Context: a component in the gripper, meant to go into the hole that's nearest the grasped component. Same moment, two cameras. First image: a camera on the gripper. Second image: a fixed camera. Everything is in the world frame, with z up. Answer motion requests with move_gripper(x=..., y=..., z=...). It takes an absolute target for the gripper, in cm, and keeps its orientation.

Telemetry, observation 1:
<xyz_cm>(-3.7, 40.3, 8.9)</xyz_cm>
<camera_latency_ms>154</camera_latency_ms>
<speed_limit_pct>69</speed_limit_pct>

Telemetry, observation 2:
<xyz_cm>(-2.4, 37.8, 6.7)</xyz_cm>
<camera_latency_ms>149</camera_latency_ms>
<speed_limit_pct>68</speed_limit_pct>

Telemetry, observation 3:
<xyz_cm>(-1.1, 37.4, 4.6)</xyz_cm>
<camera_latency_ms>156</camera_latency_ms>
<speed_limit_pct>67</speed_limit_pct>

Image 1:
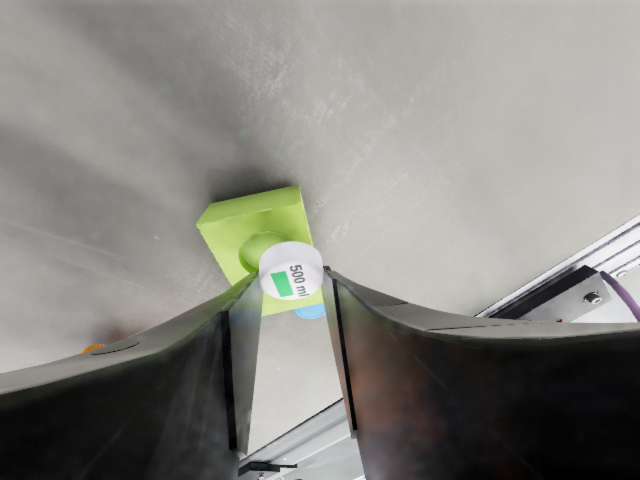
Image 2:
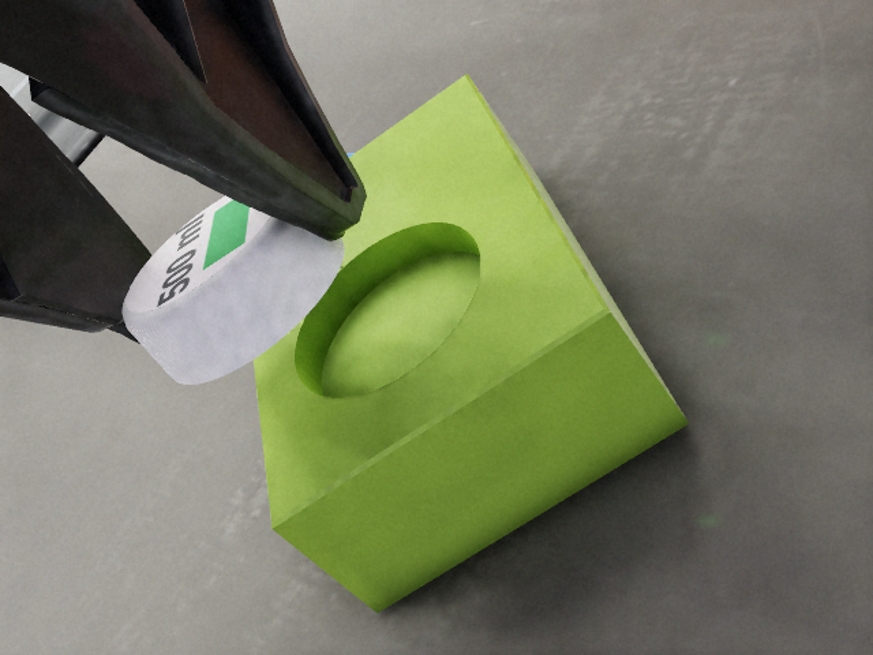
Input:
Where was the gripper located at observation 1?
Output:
(-3.7, 40.3, 8.9)
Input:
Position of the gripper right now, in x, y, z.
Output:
(-1.1, 37.4, 4.6)
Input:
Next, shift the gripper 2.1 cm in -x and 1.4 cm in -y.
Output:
move_gripper(x=-3.2, y=36.0, z=4.6)
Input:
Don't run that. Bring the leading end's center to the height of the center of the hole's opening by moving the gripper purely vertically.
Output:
move_gripper(x=-1.1, y=37.4, z=3.0)
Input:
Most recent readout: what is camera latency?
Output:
156 ms
